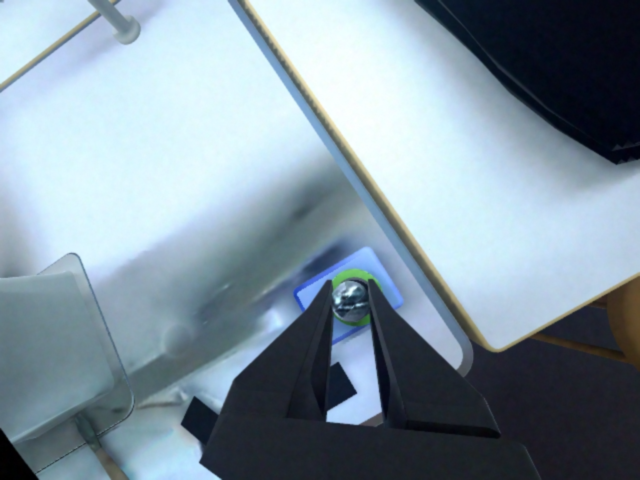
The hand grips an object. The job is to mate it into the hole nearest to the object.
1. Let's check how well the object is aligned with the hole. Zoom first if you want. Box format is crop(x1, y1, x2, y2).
crop(290, 240, 390, 340)
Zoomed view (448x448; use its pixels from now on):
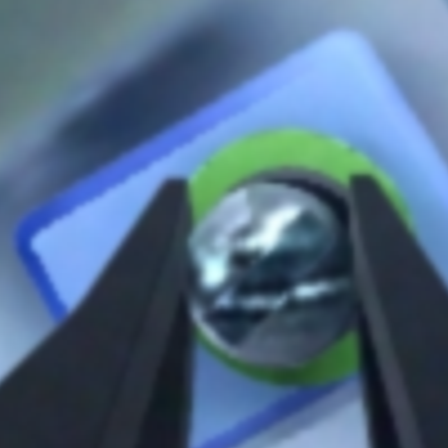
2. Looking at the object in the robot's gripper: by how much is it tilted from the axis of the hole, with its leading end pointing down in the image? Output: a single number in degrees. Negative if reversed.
+2.9
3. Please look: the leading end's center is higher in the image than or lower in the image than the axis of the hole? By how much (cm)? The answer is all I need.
Higher, 0.04 cm
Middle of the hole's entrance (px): (290, 257)
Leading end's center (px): (271, 267)
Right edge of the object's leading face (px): (356, 269)
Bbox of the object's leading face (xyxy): [189, 183, 356, 353]
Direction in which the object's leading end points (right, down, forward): [0.16, 0.15, 0.98]
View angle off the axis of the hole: 9.8 degrees
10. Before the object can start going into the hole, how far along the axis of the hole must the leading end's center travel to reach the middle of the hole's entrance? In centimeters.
Unclear when looking along the axis: probably 0.20 to 1.70 cm. A look from the side would help.
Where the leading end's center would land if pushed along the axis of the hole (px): (271, 254)
